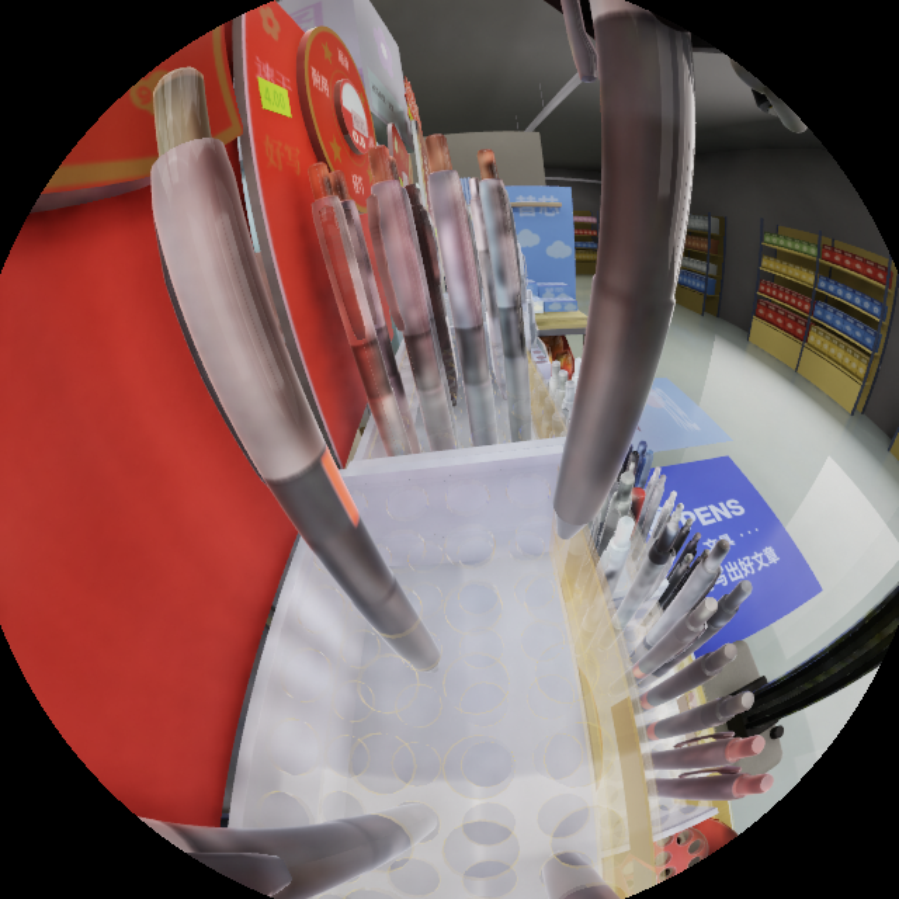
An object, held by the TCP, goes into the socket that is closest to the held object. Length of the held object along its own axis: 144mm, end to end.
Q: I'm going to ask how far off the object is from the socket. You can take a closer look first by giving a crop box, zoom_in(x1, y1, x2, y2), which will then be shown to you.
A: zoom_in(450, 380, 660, 590)
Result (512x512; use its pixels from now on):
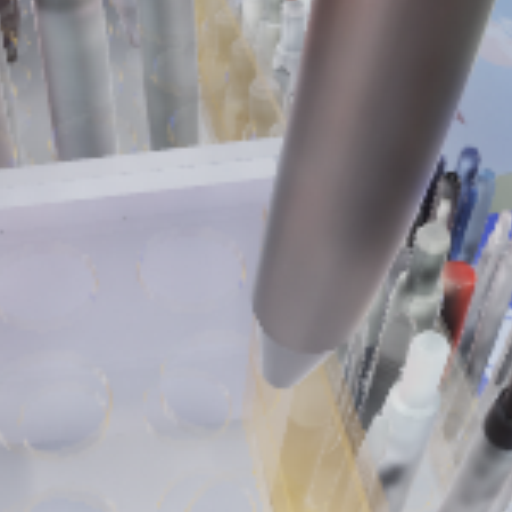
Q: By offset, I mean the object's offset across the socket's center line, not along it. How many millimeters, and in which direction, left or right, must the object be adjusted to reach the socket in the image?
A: 5.9 mm, left
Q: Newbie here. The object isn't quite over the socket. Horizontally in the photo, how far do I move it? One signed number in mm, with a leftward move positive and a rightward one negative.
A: +5.9 mm
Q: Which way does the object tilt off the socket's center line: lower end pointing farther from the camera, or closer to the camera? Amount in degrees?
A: farther, 9.2°
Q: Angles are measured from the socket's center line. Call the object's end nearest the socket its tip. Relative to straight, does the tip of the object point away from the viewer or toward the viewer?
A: away
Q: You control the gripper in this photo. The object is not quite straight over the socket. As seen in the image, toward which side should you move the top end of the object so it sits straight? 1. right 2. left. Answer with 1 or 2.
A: 2
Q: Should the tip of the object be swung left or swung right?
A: It should be swung right.
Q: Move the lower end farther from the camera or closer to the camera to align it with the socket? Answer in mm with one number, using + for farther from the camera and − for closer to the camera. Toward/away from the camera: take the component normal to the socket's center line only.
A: +0.7
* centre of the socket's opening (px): (220, 378)
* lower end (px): (279, 376)
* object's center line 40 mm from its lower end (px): (387, 53)
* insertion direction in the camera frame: [0.12, 0.80, 0.59]
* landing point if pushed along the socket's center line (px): (276, 391)
